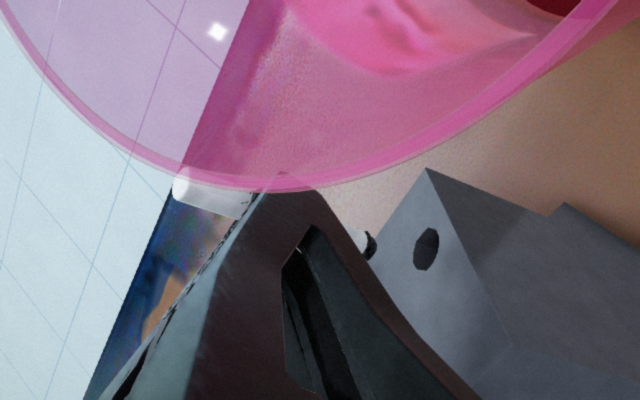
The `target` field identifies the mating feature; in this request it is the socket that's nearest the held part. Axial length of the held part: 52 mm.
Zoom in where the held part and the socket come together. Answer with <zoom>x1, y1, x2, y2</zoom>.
<zoom>330, 210, 460, 340</zoom>
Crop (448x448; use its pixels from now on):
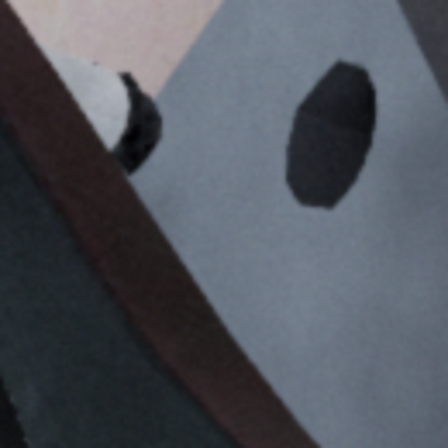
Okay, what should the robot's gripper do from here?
Tilt the held part's tail end 16° away from the camera, pivoting on its leading end. Move the held part 4.3 mm up in the image and 3.2 mm away from the camera. Then slide it straight in.
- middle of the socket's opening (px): (332, 134)
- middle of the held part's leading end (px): (148, 135)
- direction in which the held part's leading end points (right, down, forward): [0.74, 0.28, 0.61]
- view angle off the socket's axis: 58°
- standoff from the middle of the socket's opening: 16.0 mm
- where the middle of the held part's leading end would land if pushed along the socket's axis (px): (336, 198)
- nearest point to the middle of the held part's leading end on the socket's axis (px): (148, 69)
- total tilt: 16°
